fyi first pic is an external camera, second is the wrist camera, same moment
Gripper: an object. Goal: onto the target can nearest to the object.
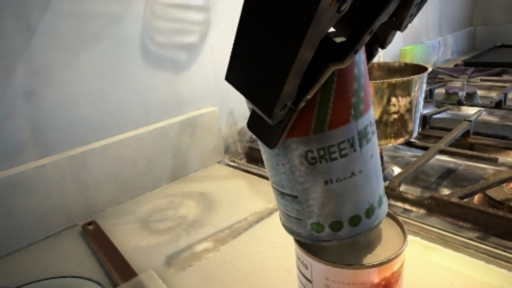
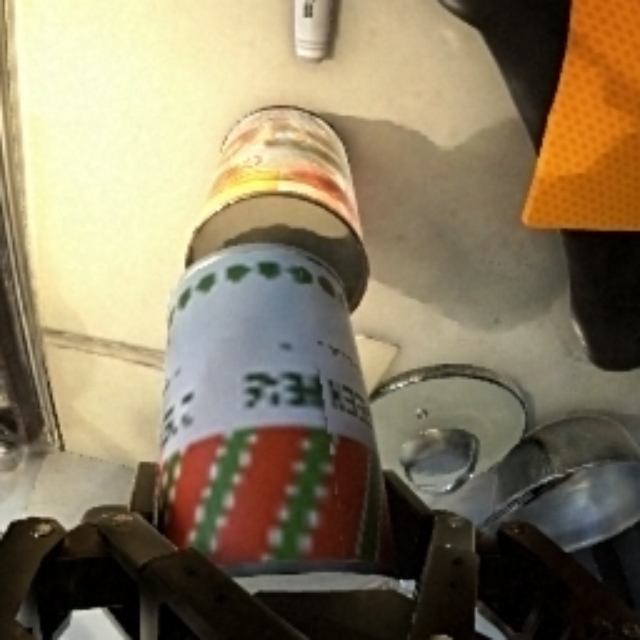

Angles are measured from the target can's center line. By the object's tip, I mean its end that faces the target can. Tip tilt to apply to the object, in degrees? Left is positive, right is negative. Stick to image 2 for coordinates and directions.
-9°
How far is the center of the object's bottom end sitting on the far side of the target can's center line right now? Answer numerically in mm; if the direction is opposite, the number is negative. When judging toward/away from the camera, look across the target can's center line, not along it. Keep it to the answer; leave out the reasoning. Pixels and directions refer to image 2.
14.6
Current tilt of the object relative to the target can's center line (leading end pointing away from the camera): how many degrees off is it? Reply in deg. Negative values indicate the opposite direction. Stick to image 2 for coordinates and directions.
-5
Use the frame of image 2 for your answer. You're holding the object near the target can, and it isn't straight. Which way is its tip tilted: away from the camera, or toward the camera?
toward
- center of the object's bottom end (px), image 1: (331, 207)
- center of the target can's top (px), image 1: (347, 227)
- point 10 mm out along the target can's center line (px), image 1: (347, 215)
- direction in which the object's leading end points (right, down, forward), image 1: [0.27, 0.88, 0.40]
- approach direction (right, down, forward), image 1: [0.11, 0.93, 0.35]
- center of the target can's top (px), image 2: (276, 275)
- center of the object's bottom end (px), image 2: (257, 314)
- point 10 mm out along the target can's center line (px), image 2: (275, 291)
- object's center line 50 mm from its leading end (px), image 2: (265, 419)
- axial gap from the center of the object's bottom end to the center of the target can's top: 8.1 mm
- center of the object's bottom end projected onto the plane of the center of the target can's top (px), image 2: (259, 301)
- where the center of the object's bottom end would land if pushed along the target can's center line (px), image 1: (332, 217)
